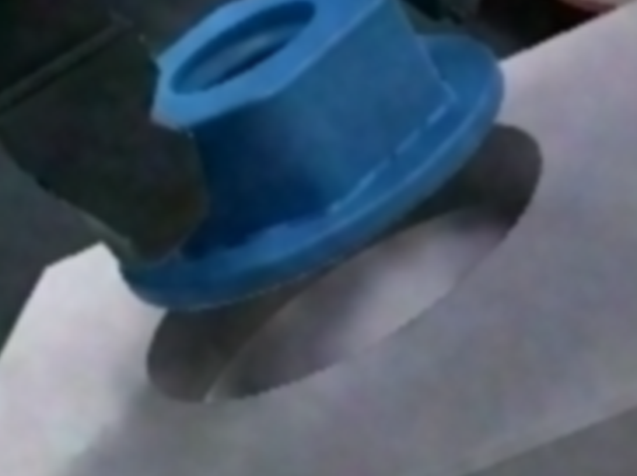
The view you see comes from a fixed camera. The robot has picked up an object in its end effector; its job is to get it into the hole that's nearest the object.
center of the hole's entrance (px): (342, 254)
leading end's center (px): (317, 177)
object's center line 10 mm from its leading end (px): (257, 73)
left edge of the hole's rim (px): (147, 374)
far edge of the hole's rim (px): (305, 188)
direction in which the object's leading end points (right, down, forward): [0.47, 0.86, 0.18]
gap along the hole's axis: 5.2 mm
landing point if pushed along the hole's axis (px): (348, 231)
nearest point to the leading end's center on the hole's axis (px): (310, 199)

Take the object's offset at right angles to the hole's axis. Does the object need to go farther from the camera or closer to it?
Closer to the camera, by 3.6 mm.

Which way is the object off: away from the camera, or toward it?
away

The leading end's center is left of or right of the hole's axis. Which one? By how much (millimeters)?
right, 1.3 mm

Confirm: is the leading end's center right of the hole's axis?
yes

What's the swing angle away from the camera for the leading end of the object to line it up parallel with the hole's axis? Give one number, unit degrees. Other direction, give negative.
-1

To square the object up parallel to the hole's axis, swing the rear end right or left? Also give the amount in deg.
0 degrees
